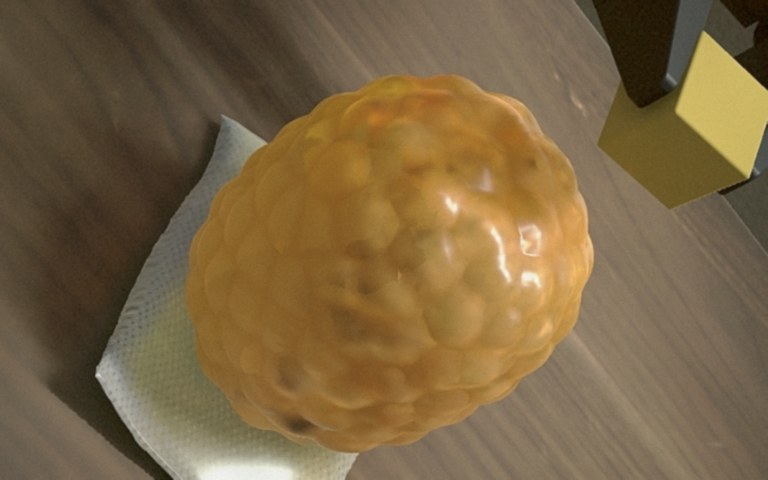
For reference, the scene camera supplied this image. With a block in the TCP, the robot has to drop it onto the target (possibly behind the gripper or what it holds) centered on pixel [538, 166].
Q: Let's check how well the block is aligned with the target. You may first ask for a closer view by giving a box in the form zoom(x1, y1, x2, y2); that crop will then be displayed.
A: zoom(448, 0, 768, 320)
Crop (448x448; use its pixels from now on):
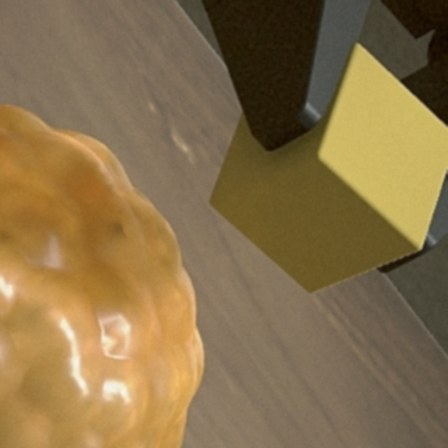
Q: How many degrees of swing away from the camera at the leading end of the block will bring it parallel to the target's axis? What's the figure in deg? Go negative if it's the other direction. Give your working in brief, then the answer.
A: If it were straight, the block would be seen about 56° from end-on
It's seen about 50° from end-on
Its tail end leans 56 - 50 = 6° nearer to the camera, so its leading end points further from the camera
Answer: -6
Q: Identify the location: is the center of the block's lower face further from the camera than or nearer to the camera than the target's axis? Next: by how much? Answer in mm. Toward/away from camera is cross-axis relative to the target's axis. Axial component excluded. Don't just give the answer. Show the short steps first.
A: Leading end at x=278, y=193, target at x=126, y=232
Gap along the axis ≈ 26.2 mm
Pushed straight on, it lands at x=162, y=255
Its miss has a component of 21.0 px further from the camera
Scale that way ≈ 3.57 px/mm
Offset = 21.0 / 3.57 = 5.9 mm
Answer: Further, 5.9 mm
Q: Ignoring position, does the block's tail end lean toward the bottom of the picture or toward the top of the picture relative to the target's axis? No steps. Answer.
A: Down
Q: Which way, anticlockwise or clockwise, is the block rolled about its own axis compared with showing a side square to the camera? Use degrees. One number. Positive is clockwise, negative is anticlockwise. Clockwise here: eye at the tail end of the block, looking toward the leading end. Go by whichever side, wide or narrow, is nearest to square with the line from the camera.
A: -35
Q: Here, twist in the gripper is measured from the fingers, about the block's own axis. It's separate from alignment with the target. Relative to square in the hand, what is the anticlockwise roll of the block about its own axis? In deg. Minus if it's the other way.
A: 6
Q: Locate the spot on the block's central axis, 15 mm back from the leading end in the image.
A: x=345, y=164
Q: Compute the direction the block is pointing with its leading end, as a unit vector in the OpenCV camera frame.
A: [-0.62, 0.27, 0.74]
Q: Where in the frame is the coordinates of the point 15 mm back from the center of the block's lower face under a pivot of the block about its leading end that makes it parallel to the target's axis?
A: x=348, y=156
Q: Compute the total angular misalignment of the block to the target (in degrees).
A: 8°
